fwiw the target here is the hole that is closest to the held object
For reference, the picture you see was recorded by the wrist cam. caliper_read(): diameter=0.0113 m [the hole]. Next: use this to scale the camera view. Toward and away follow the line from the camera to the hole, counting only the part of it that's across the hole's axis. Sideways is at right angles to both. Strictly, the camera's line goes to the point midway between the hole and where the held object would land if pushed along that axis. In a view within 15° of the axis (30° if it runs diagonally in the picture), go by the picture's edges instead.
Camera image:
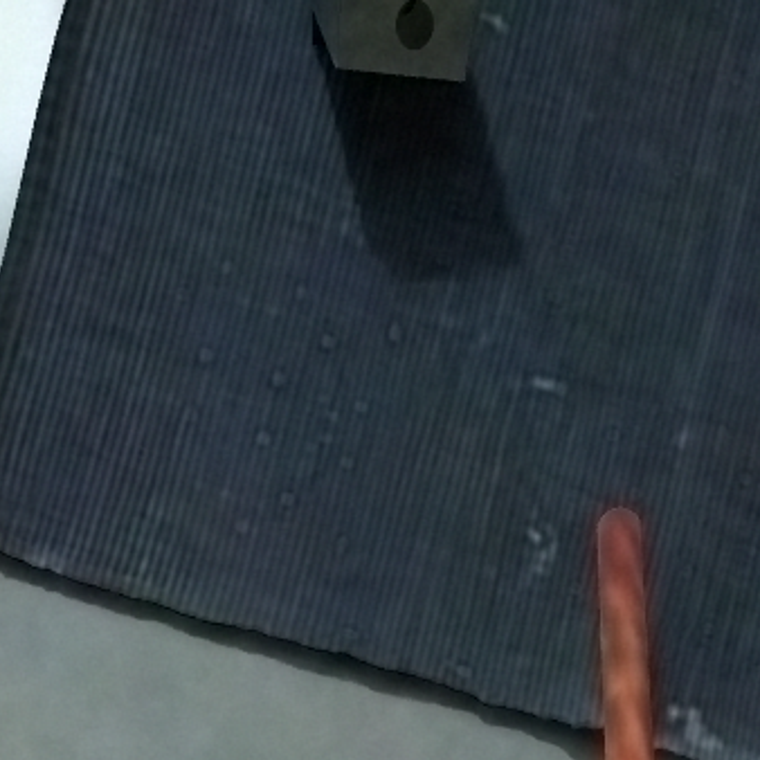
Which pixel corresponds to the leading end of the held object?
(618, 525)
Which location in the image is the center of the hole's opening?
(414, 25)
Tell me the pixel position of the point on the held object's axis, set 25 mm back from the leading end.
(622, 613)
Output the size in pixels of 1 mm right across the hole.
3.8
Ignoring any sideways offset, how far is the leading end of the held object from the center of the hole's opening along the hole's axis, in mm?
228.3 mm
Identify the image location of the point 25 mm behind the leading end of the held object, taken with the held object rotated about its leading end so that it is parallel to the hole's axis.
(655, 608)
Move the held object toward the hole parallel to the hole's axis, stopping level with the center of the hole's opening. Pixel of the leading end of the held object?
(390, 21)
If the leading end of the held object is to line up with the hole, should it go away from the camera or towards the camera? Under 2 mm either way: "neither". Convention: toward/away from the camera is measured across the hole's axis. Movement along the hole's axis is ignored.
away
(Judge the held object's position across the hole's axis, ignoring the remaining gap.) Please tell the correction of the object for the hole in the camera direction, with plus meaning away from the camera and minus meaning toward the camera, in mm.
+4.7 mm
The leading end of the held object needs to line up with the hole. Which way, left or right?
right
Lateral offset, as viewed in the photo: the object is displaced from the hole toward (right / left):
Left
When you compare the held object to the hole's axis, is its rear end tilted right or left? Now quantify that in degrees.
13.6° left
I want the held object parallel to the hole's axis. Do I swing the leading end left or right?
left
